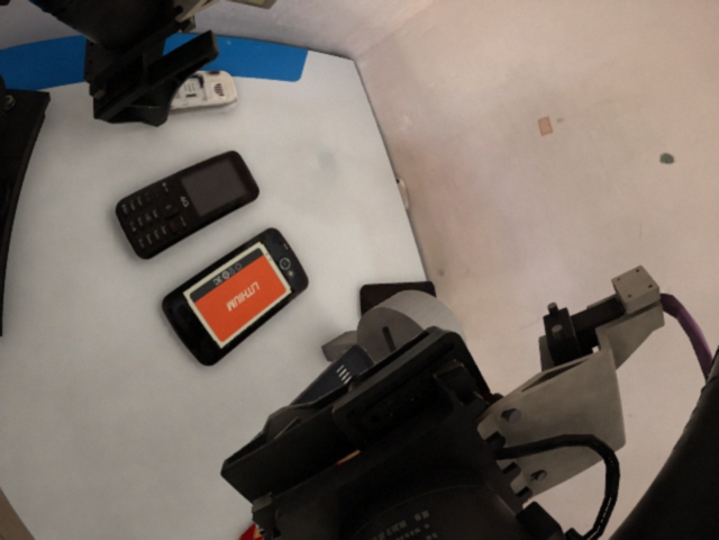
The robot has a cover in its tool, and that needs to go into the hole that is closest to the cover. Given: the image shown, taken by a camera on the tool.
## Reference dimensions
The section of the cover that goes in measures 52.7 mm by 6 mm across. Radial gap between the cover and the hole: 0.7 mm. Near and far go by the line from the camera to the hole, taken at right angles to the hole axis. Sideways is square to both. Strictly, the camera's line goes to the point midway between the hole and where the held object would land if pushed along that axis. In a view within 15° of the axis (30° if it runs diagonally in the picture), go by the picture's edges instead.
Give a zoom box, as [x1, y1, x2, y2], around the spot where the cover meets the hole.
[330, 290, 470, 430]
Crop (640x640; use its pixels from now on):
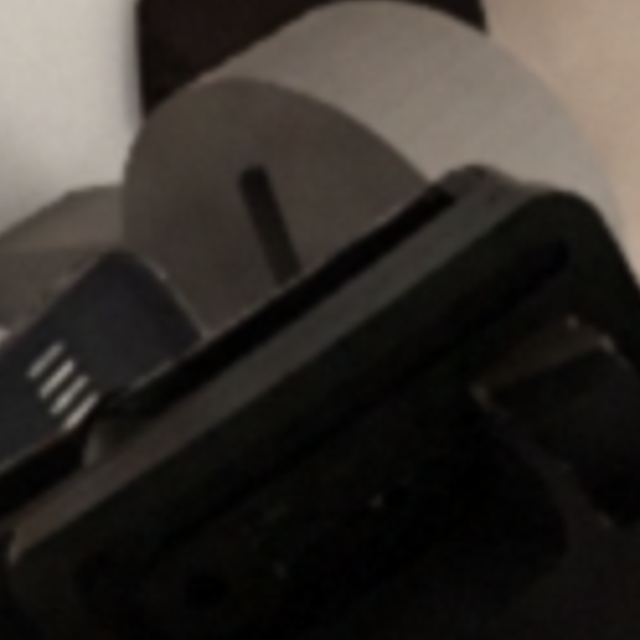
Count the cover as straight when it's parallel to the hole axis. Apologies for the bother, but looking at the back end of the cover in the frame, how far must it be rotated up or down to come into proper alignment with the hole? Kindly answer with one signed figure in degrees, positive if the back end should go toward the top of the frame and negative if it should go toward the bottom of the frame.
+10.1°
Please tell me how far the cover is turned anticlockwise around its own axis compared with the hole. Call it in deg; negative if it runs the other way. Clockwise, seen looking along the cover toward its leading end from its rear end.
+4.6
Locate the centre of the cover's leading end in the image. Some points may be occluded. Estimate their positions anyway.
(207, 349)
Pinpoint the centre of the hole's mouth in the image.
(302, 313)
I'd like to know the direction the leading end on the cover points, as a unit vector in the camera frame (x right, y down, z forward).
[0.59, -0.48, 0.65]
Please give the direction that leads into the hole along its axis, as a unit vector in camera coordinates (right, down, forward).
[0.69, -0.32, 0.65]
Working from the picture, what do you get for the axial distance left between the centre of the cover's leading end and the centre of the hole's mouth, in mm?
18.0 mm
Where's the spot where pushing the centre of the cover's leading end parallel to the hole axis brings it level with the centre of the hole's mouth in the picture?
(278, 294)
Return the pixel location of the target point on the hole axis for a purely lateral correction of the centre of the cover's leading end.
(231, 368)
